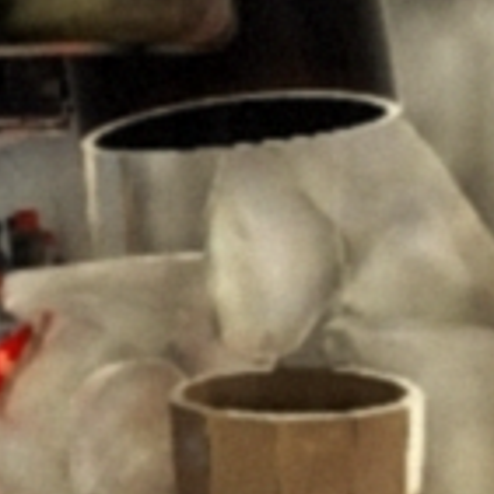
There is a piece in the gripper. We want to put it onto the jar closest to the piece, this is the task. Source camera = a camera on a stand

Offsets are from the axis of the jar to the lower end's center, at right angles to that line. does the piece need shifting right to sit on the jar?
yes
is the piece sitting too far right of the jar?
no
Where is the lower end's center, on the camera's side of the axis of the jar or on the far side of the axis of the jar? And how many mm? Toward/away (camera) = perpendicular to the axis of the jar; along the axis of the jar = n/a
Unclear from this view: somewhere between 14.0 mm to the camera's side and 2.0 mm to the camera's side. A closer look or another angle would help.
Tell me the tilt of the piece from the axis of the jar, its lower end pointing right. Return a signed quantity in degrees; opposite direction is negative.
4
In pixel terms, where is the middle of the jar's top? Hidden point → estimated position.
[295, 387]
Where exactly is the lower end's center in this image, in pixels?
[240, 126]
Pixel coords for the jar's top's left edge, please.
[166, 389]
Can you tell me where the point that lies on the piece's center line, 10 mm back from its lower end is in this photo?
[229, 59]
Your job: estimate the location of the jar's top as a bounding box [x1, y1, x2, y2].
[168, 364, 422, 417]
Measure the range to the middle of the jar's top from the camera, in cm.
11.4 cm
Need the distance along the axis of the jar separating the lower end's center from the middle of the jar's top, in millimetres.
38.8 mm
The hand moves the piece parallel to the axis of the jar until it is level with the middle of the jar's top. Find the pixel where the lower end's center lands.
[255, 394]
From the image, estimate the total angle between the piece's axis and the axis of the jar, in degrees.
4°
